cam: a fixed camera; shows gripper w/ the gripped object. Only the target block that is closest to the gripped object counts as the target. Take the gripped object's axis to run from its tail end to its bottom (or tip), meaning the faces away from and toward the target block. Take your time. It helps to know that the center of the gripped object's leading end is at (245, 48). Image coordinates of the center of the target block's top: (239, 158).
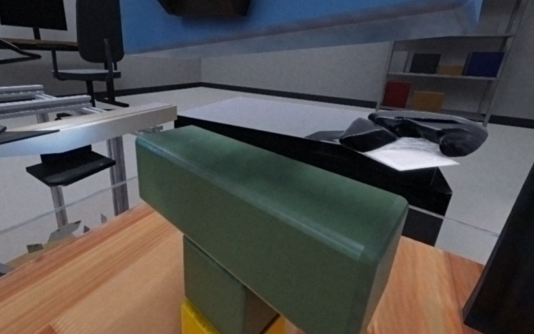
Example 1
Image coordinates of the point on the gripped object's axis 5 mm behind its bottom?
(246, 28)
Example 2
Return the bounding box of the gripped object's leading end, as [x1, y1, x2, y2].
[122, 4, 475, 59]
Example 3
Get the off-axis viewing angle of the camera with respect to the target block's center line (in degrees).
67°
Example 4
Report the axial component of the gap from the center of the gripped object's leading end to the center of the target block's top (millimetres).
33 mm
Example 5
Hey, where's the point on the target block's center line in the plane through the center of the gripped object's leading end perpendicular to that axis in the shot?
(246, 48)
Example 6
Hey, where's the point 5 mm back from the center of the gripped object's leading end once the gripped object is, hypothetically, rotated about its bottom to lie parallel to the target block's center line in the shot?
(247, 28)
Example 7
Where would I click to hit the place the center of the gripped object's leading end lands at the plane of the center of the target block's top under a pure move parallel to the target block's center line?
(239, 161)
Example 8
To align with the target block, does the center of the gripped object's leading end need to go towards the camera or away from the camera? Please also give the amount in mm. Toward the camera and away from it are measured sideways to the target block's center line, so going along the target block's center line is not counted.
away, 2 mm
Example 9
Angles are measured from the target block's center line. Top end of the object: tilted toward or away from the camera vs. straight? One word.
away
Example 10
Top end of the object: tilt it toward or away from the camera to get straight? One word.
toward
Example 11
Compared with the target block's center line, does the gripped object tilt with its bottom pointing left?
no
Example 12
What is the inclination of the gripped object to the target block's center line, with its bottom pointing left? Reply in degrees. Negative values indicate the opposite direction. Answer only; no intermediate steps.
-3
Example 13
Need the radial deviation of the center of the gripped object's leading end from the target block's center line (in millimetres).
2 mm
